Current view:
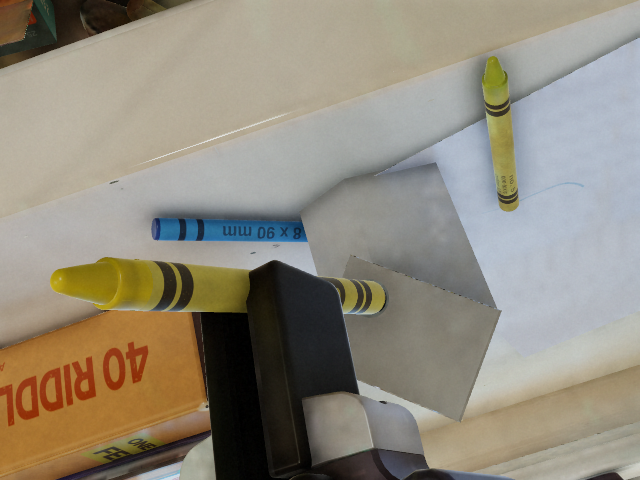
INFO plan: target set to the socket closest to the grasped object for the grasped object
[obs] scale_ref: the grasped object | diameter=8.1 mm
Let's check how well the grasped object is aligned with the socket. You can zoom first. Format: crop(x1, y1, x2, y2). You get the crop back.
crop(310, 240, 430, 360)
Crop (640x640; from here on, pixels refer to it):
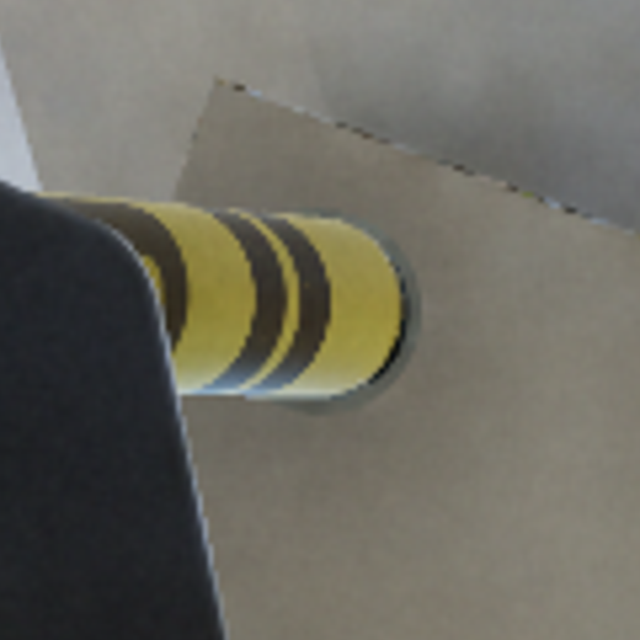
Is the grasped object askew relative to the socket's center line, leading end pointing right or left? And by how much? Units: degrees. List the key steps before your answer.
Leading end at (328, 307)
10 mm back along its center line: (217, 301)
If it were straight, that would be at (295, 305)
The difference has a component of 80.4 px left
At about 22.67 px/mm, that's 80.4 / 22.67 = 3.5 mm
Its tail end leans asin(3.5 / 10) = 20° that way, so its leading end points right
So: right, 20 deg
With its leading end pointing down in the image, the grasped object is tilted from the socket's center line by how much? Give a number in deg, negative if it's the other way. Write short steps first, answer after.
Leading end at (328, 307)
10 mm back along its center line: (217, 301)
If it were straight, that would be at (295, 305)
The difference has a component of 4.3 px up in the image
At about 23.02 px/mm, that's 4.3 / 23.02 = 0.2 mm
Its tail end leans asin(0.2 / 10) = 1° that way, so its leading end points down in the image
So: +1
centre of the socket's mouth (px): (319, 311)
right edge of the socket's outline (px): (408, 311)
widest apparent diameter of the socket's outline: 180 px
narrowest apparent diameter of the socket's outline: 176 px
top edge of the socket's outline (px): (319, 221)
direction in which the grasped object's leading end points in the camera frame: [0.55, 0.09, 0.83]
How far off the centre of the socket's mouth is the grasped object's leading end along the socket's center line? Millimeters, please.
Can't tell exactly when looking along the axis: probably 7 to 28 mm. A look from the side would help.
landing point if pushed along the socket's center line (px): (392, 311)
